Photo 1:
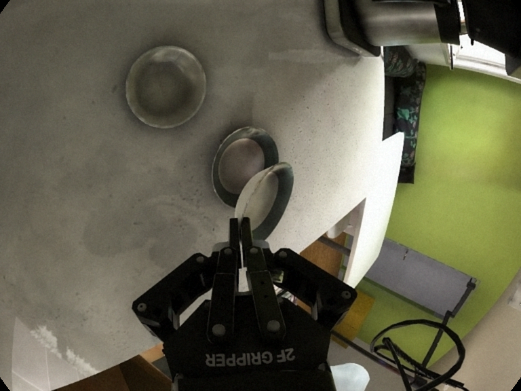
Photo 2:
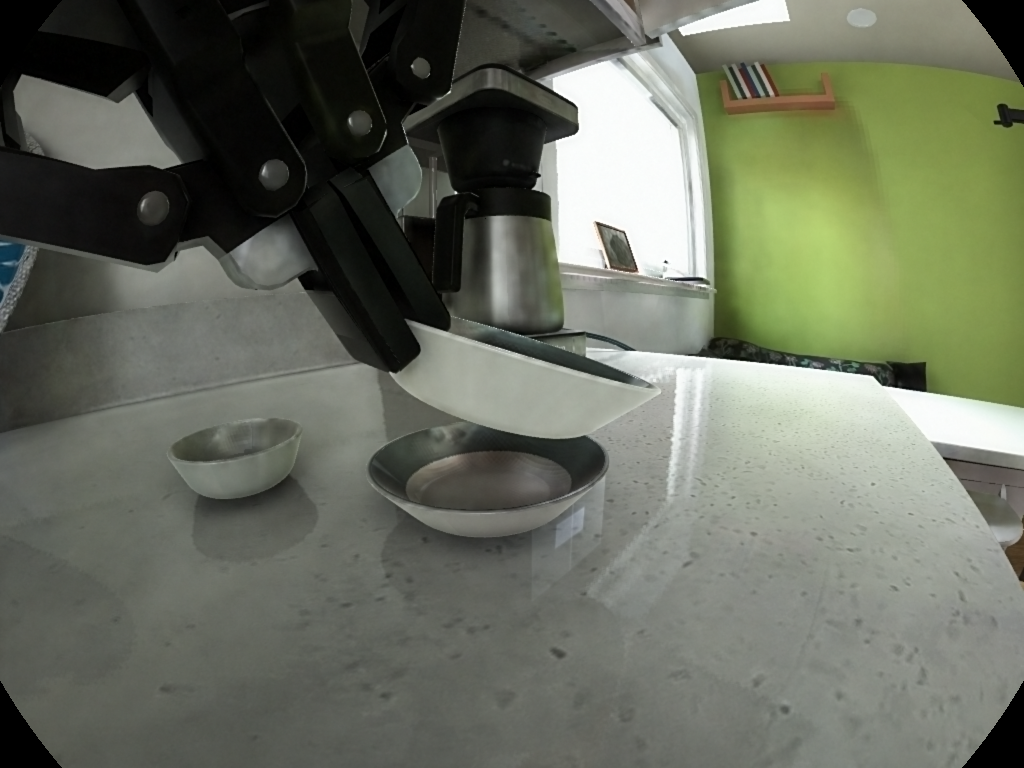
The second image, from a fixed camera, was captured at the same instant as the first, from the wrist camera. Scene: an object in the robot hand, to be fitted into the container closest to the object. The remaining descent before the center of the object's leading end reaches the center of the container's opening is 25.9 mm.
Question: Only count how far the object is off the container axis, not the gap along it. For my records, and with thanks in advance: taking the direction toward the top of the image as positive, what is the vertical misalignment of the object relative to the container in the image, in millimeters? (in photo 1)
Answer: -27.2 mm

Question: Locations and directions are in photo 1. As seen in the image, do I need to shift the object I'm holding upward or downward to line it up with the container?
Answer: upward

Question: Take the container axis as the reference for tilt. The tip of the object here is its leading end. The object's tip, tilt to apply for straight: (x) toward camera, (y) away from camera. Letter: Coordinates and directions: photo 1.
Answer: y

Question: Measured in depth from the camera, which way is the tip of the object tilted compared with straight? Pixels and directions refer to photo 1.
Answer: Toward the camera
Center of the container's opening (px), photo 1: x=249, y=168
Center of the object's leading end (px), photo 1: x=253, y=199
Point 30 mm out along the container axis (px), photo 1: x=268, y=175
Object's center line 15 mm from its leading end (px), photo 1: x=265, y=205
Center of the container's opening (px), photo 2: x=487, y=454
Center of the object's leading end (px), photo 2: x=489, y=404
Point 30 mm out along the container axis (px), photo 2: x=484, y=374
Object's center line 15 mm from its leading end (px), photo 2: x=504, y=354
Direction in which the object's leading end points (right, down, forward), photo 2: [-0.29, 0.94, 0.15]
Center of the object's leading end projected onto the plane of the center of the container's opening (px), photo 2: x=492, y=485
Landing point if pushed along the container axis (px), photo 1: x=237, y=191
